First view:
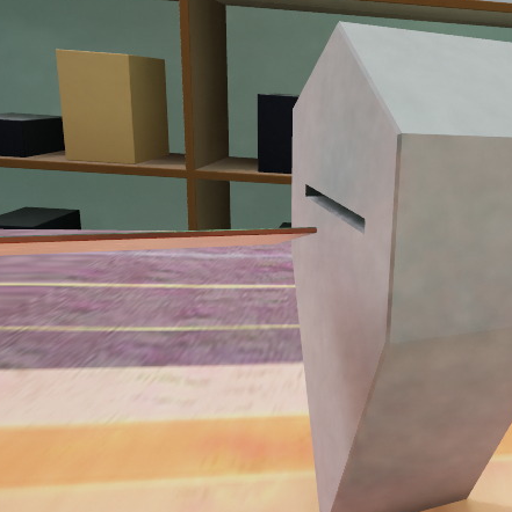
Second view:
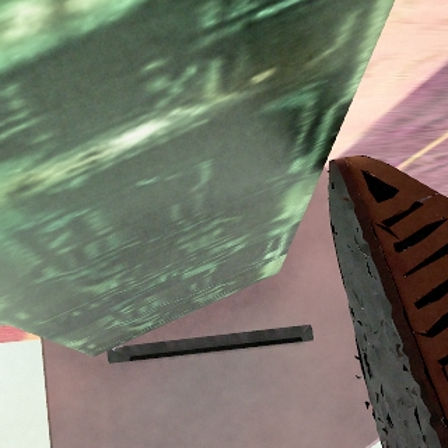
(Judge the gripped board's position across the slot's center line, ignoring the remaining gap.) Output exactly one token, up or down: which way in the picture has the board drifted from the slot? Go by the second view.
up
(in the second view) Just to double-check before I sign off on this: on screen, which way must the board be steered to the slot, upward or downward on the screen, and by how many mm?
Downward, 5.7 mm
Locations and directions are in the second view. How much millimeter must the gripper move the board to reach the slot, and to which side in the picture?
4.1 mm to the right
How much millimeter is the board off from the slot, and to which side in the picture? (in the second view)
4.1 mm to the left
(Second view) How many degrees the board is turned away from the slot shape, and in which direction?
18° counterclockwise
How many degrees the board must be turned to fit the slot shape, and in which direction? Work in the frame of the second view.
18° clockwise
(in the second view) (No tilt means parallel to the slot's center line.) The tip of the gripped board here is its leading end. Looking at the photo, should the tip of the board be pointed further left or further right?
It should be pointed further right.
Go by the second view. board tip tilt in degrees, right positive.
-2
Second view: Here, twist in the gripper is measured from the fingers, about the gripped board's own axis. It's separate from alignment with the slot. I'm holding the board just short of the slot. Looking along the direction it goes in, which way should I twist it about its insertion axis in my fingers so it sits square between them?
Clockwise
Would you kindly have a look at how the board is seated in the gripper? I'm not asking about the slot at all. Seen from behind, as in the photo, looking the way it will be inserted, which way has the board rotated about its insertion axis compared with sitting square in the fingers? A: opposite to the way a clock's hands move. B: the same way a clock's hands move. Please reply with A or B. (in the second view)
A
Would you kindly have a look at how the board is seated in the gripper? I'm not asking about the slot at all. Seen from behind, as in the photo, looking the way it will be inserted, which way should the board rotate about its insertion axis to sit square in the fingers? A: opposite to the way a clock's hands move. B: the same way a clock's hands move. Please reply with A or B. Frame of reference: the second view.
B
